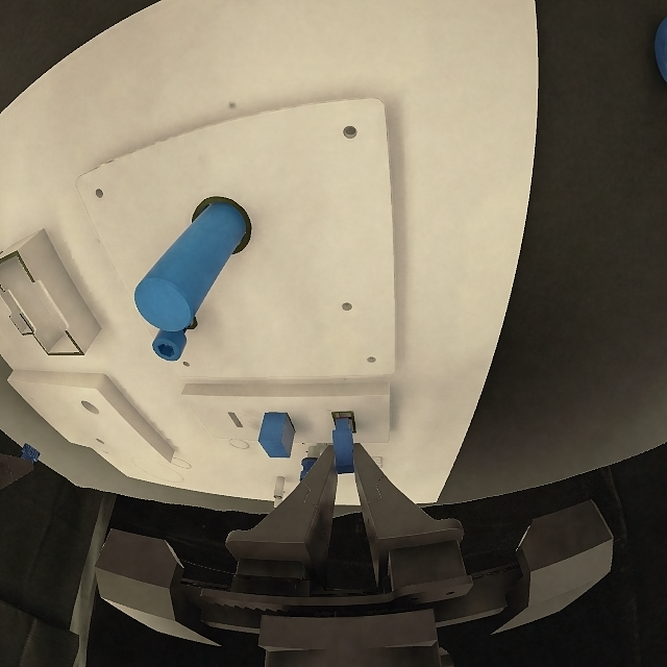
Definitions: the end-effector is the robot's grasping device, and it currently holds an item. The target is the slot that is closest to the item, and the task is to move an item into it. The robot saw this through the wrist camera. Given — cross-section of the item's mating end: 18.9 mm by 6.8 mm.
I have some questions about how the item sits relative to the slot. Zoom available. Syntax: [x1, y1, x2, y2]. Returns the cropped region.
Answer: [290, 400, 400, 510]
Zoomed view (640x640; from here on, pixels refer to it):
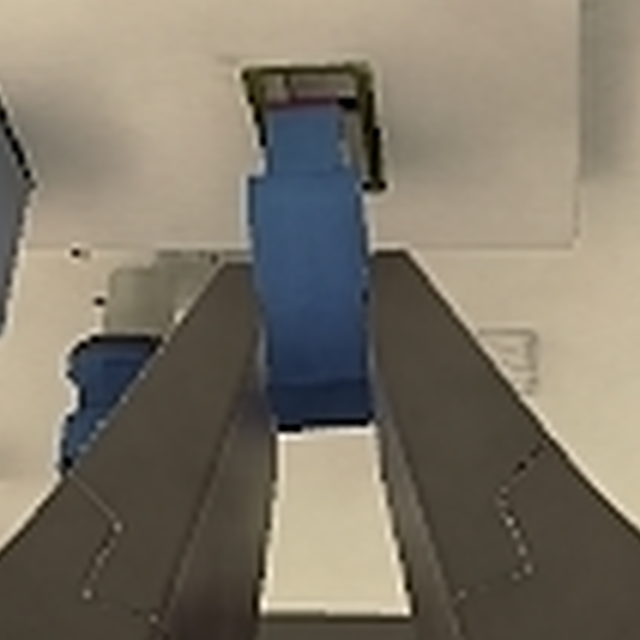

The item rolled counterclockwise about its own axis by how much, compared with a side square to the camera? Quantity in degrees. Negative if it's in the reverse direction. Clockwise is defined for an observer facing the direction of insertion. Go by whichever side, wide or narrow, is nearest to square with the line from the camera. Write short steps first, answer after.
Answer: Across its leading end, its midline runs from (277, 156) to (347, 150)
Square to the camera, that would run from (276, 155) to (347, 152)
So it's rolled about 4° counterclockwise
Answer: 4

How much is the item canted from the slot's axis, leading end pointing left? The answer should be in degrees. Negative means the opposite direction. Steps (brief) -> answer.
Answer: Leading end at (312, 154)
20 mm back along its center line: (320, 341)
If it were straight, that would be at (299, 347)
The difference has a component of 19.6 px right
At about 11.38 px/mm, that's 19.6 / 11.38 = 1.7 mm
Its tail end leans asin(1.7 / 20) = 5° that way, so its leading end points left
Answer: 5

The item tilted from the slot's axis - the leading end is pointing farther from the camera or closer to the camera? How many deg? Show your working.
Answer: Leading end at (312, 154)
20 mm back along its center line: (320, 341)
If it were straight, that would be at (299, 347)
The difference has a component of 5.6 px closer to the camera
At about 4.65 px/mm, that's 5.6 / 4.65 = 1.2 mm
Its tail end leans asin(1.2 / 20) = 3° that way, so its leading end points farther from the camera
Answer: Farther, 3°

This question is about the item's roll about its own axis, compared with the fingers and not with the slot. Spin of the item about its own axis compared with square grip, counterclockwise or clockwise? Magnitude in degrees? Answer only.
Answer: Counterclockwise, 1°

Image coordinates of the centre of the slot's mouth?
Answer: (318, 133)

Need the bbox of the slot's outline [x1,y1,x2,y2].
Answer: [259, 73, 371, 187]

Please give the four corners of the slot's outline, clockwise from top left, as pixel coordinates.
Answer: (259, 75), (353, 73), (371, 186), (285, 187)

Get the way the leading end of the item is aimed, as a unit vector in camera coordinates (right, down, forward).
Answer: [-0.02, -0.65, 0.76]

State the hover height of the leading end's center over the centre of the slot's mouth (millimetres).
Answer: 2.3 mm

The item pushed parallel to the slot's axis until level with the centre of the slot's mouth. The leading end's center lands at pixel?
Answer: (313, 132)
